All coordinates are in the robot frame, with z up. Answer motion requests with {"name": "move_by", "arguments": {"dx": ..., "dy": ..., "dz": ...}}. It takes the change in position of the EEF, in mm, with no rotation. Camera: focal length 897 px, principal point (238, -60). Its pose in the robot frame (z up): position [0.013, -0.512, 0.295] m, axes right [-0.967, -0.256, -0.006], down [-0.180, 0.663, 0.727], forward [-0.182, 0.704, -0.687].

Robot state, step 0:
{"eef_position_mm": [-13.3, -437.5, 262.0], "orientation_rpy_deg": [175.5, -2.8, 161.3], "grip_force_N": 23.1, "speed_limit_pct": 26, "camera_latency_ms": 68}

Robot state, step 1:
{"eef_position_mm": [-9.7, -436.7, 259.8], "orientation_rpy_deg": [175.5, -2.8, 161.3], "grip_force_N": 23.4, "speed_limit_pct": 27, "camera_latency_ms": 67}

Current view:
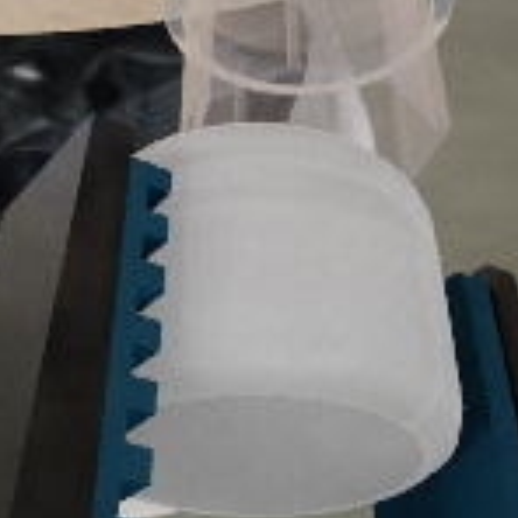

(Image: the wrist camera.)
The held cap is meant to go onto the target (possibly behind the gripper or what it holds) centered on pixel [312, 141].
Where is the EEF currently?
[-9.7, -436.7, 259.8]
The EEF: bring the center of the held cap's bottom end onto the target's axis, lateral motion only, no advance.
{"name": "move_by", "arguments": {"dx": -5.4, "dy": -2.3, "dz": 0.0}}
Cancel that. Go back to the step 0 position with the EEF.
{"name": "move_by", "arguments": {"dx": -3.6, "dy": -0.8, "dz": 2.2}}
